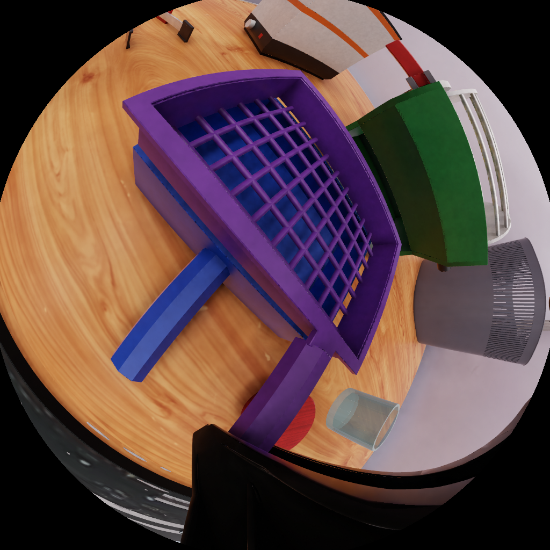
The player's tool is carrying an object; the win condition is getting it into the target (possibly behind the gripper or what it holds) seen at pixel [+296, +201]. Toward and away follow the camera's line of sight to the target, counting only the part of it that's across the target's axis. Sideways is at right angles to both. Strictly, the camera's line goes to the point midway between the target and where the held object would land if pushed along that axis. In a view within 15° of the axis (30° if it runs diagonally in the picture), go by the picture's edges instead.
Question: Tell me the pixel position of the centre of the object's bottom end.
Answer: (304, 206)
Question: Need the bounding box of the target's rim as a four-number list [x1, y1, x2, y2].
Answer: [140, 97, 369, 345]
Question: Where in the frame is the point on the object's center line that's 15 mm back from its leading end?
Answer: (327, 197)
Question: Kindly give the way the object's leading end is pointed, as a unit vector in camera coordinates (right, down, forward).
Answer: [-0.59, 0.02, 0.80]
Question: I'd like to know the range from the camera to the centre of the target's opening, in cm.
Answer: 11.2 cm
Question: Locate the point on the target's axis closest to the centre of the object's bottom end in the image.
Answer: (307, 196)
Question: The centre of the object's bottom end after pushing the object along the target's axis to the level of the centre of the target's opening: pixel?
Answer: (293, 210)
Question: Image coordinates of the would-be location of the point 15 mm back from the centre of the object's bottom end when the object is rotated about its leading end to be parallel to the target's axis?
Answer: (327, 197)
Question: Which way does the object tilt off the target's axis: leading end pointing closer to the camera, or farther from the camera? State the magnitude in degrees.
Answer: 1° closer
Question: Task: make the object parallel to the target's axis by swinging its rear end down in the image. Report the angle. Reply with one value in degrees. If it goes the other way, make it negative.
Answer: -1
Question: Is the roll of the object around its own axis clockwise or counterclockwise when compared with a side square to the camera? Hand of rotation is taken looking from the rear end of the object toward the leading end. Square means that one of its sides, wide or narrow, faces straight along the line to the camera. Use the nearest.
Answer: counterclockwise
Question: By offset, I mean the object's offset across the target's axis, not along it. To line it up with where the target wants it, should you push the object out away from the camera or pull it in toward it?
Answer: Push out
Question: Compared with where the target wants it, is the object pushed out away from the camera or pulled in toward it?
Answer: Pulled in
